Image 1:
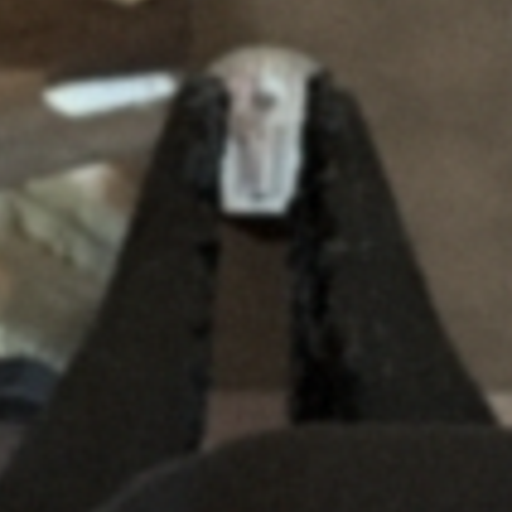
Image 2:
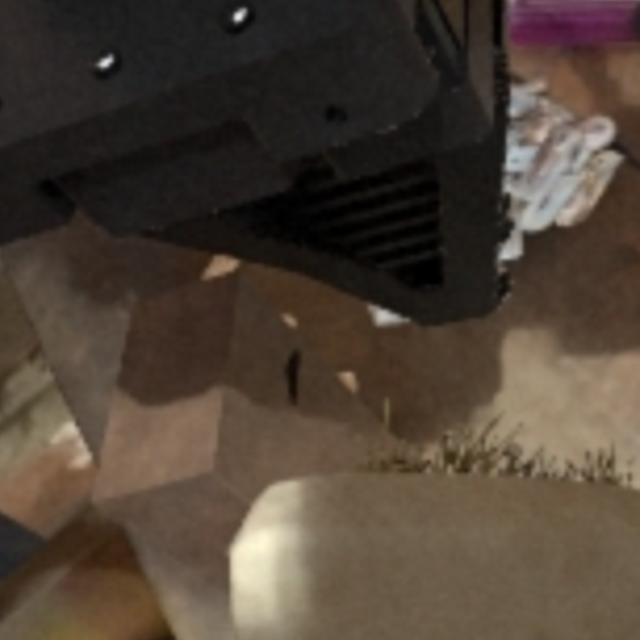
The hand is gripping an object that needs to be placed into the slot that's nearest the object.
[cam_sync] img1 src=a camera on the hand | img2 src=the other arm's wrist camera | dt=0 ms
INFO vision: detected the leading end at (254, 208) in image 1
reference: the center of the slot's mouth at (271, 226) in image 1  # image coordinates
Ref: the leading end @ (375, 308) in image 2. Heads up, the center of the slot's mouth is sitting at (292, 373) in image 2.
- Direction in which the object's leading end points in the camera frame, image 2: [-0.96, 0.20, 0.21]

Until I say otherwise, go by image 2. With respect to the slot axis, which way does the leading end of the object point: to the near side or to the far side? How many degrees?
5° to the near side
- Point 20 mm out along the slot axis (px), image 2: (376, 350)
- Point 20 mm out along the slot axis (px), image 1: (281, 155)

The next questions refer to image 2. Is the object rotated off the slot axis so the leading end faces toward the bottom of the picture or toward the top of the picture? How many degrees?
4° up

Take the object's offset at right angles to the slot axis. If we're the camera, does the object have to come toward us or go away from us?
away from us

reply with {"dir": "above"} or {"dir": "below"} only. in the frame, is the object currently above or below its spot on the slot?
{"dir": "above"}
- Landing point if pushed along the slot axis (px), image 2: (271, 338)
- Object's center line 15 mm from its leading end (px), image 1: (260, 131)
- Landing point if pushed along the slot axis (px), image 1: (245, 289)

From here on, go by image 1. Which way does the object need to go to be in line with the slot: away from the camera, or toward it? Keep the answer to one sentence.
It needs to go away from the camera.

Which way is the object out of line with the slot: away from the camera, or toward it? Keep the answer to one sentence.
It is out of line toward the camera.
